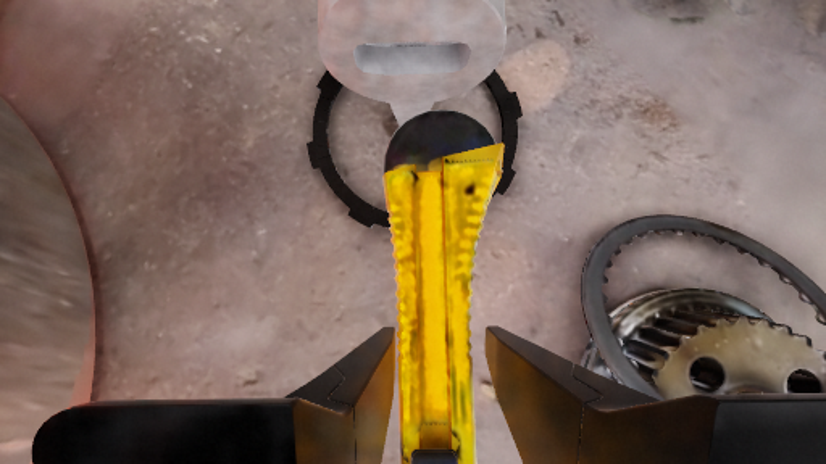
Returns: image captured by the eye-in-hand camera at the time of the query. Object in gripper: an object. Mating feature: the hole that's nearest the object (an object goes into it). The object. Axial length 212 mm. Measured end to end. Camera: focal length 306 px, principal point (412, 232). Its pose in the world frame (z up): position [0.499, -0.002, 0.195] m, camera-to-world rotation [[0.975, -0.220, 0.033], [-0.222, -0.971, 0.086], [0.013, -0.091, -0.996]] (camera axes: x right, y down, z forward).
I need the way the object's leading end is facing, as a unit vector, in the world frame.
[0.21, 0.98, -0.07]
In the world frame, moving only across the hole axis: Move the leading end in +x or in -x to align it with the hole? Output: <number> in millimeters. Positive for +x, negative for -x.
-9.9
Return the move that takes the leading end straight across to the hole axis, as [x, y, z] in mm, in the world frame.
[-9.9, 2.0, 1.3]
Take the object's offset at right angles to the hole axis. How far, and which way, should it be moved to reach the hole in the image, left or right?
10.0 mm left
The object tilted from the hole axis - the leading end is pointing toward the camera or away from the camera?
away
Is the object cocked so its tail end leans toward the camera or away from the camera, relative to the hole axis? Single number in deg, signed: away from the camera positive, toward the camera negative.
-4
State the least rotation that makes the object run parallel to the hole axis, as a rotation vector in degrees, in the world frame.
[4, -1, 1]
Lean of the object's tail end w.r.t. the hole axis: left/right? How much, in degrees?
0 degrees
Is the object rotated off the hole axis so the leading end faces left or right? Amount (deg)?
0 degrees
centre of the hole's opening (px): (412, 59)
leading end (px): (440, 113)
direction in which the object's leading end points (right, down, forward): [-0.01, -0.99, 0.16]
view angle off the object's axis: 60 degrees
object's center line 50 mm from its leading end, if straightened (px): (444, 245)
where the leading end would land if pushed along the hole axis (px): (438, 61)
